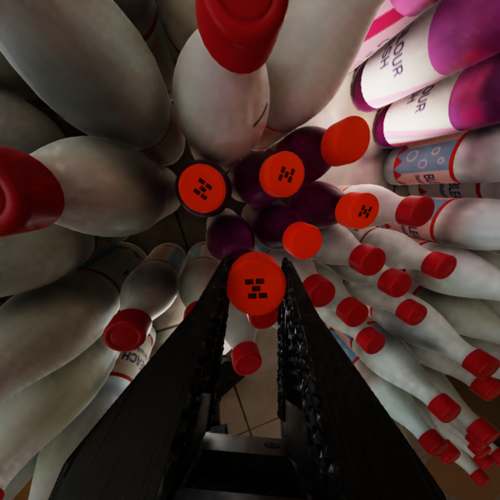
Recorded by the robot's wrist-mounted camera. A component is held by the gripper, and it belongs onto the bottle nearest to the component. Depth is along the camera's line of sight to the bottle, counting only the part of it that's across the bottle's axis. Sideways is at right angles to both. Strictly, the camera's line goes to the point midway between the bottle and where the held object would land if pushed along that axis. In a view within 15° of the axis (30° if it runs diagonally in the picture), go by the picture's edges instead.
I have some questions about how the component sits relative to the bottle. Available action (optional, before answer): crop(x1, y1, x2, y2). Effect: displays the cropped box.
crop(170, 200, 300, 330)
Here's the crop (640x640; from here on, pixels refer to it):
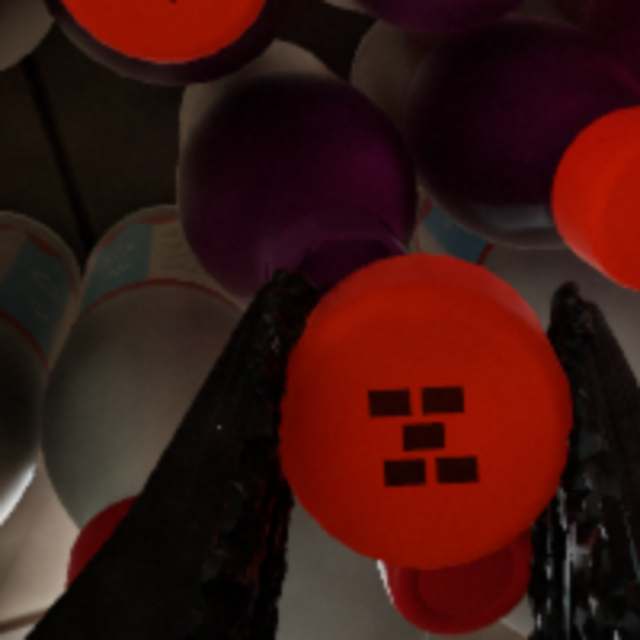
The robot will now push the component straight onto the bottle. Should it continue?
No. Tilt the component's back end 9° right and 15° away from the camera, pivoting on its leading end. Move the component 0.36 cm left and 0.39 cm away from the camera. Then guide it straight on.
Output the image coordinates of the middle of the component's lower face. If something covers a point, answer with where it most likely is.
x=422, y=384
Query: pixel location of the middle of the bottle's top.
x=349, y=301
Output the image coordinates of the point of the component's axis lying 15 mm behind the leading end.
x=423, y=432
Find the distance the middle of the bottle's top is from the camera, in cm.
13.4 cm
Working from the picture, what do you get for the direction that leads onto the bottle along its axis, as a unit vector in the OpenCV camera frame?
[-0.22, -0.31, 0.92]
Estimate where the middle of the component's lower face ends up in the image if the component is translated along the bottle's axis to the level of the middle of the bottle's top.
x=359, y=270
